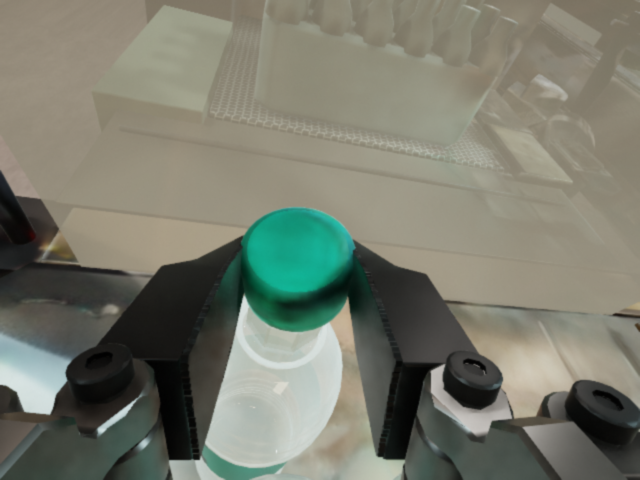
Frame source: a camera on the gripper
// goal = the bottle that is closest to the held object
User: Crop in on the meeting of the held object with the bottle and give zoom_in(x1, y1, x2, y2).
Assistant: zoom_in(210, 220, 360, 370)
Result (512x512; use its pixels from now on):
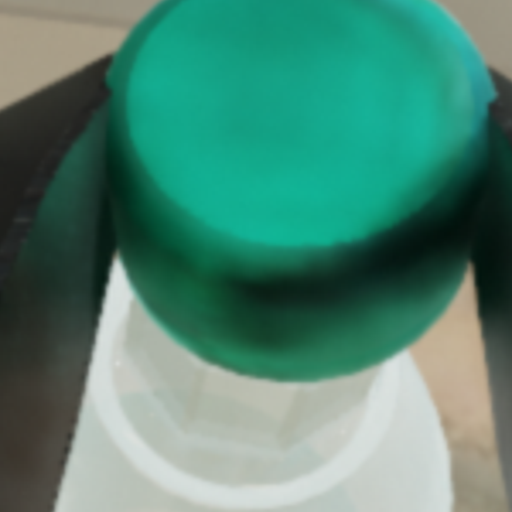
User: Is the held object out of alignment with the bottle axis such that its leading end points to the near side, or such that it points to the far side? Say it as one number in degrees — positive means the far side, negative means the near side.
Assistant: 7
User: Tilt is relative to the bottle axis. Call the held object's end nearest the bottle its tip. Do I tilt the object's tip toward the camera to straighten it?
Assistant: Yes.
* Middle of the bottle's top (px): (276, 263)
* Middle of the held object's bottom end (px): (297, 213)
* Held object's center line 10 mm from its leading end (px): (299, 150)
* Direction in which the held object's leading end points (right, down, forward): [-0.07, 0.60, 0.79]
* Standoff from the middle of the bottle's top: 8 mm
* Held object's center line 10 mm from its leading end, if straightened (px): (321, 142)
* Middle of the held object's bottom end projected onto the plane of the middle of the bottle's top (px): (280, 262)
